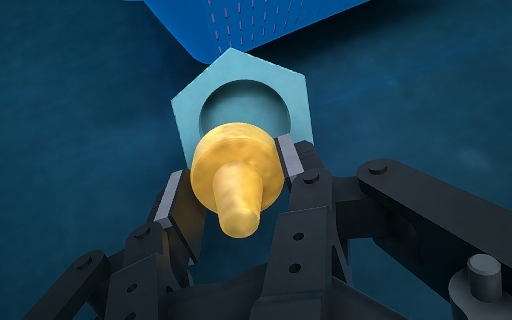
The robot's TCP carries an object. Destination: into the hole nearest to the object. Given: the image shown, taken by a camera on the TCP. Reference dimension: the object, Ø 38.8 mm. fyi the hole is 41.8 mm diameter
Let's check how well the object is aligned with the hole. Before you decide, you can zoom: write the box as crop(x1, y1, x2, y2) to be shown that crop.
crop(80, 50, 350, 320)
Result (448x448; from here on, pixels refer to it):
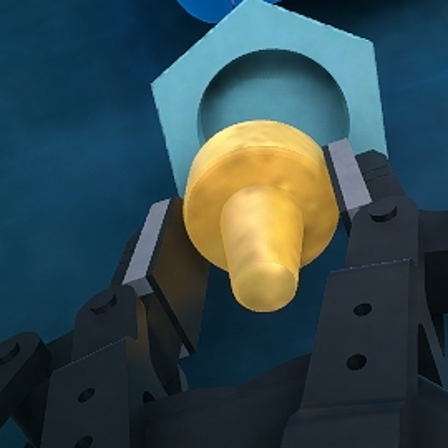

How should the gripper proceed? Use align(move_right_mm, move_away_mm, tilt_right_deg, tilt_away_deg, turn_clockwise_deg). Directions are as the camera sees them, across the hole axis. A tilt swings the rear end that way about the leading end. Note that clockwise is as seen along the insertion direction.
align(4.3, -14.6, 0, -10, 0)
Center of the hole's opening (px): (273, 126)
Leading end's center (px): (260, 184)
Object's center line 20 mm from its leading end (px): (262, 224)
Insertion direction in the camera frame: [-0.05, -0.31, 0.95]
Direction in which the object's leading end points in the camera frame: [-0.07, -0.48, 0.88]
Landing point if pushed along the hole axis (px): (260, 178)
